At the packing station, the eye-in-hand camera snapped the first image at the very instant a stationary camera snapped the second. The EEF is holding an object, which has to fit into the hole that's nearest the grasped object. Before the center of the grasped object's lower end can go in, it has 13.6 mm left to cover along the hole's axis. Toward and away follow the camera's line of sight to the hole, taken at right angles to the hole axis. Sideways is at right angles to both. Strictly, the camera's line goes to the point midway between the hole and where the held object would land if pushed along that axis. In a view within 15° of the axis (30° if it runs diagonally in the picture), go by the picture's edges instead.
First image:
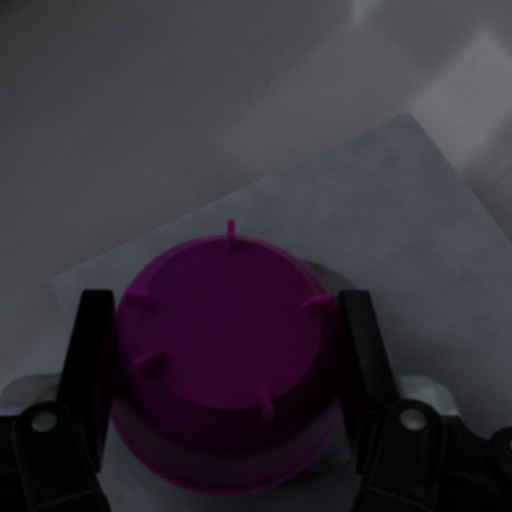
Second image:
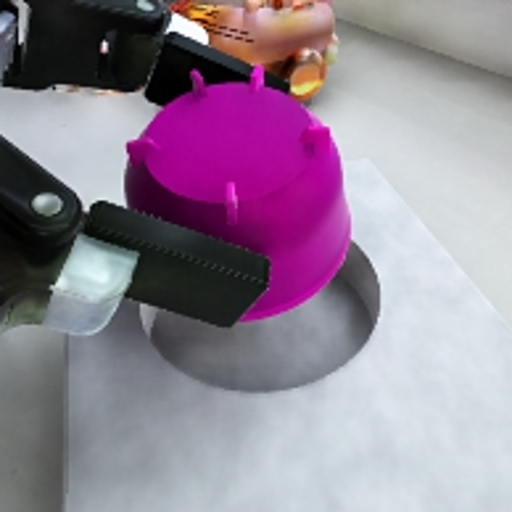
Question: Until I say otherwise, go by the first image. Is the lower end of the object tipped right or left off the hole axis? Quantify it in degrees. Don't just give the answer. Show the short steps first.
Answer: Lower end at (224, 371)
30 mm back along its center line: (229, 321)
If it were straight, that would be at (199, 323)
The difference has a component of 28.1 px right
At about 4.64 px/mm, that's 28.1 / 4.64 = 6.1 mm
Its upper end leans asin(6.1 / 30) = 12° that way, so its lower end points left
Final answer: Left, 12°

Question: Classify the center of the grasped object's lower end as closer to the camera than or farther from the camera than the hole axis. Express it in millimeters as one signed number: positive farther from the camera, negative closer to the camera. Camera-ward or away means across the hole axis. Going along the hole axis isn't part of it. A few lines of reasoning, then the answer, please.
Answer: The first image: lower end at (224, 371), hole at (269, 362)
The second image: lower end at (239, 221), hole at (260, 284)
Let g be the gap along the axis, d the offset away from the first image's camera, and s the offset to the right in the first image
s ≈ -11.3 mm
In the first image it looks 2.1 mm out along the axis: 0.37 g + 0.93 d + 0.07 s = 2.1
In the second image it looks 16.9 mm out along the axis: 0.69 g + 0.17 d - 0.7 s = 16.9
Solving: g = 13.6 mm, d = -2.3 mm
Final answer: -2.3

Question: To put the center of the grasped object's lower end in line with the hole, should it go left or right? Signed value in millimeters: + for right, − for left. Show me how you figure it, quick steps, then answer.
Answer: Lower end at (224, 371), hole at (269, 362)
Gap along the axis ≈ 13.6 mm
Pushed straight in, it lands at (234, 388)
Its miss has a component of 42.9 px left
Scale that way ≈ 3.79 px/mm
Offset = 42.9 / 3.79 = 11.3 mm
Final answer: 11.3
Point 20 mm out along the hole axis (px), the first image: (258, 334)
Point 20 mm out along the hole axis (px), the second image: (258, 227)
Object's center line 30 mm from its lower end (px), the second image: (230, 141)
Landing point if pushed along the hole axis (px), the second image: (241, 258)
